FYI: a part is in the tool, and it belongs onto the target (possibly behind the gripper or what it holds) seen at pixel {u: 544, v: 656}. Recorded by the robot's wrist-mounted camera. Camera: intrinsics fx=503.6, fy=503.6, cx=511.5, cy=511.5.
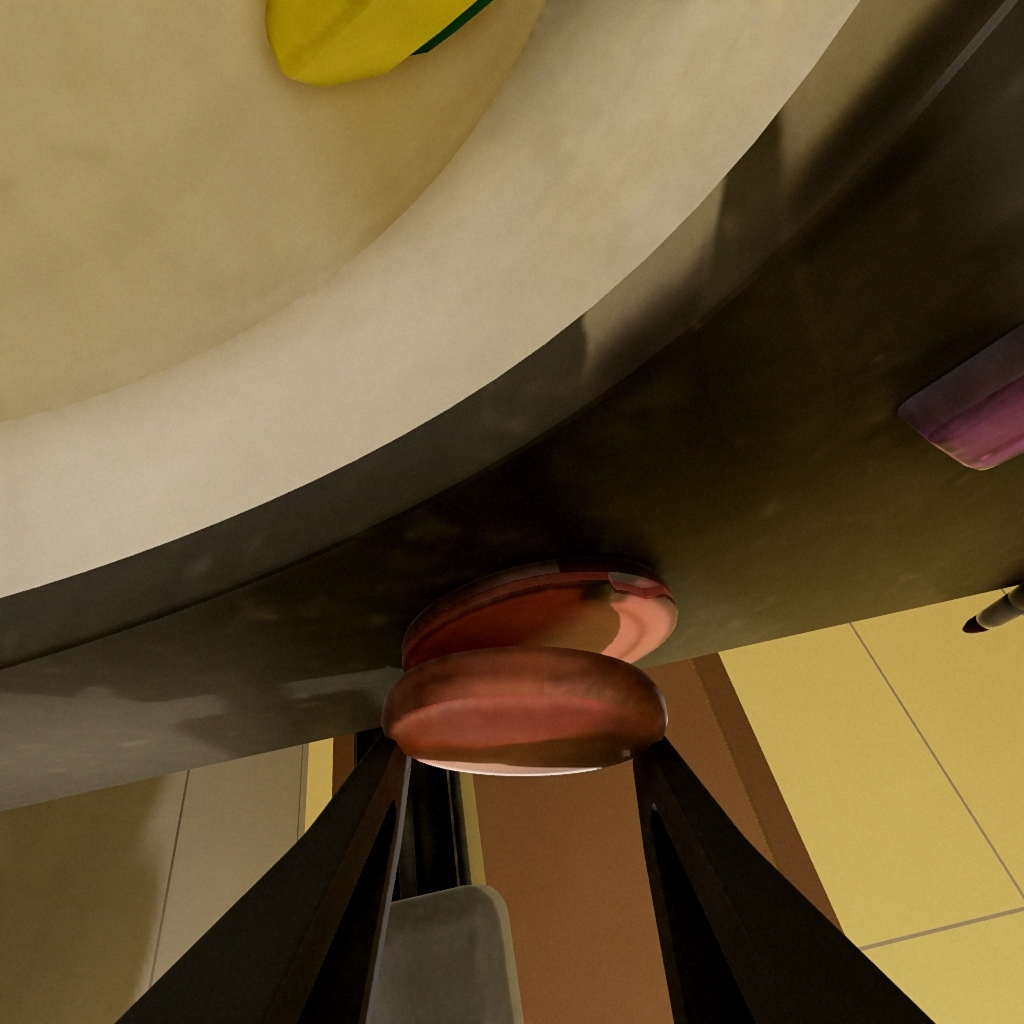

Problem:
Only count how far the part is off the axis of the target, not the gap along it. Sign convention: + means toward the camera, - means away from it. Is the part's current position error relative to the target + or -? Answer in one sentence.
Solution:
The error is +.
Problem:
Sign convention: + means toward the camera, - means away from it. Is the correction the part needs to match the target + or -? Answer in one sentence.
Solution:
The correction is -.
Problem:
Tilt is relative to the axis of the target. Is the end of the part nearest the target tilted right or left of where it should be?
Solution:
right
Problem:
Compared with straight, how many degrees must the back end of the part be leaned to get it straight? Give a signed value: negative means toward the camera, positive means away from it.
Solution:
+4°
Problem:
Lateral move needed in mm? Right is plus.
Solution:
7 mm
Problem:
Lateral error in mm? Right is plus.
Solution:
-7 mm
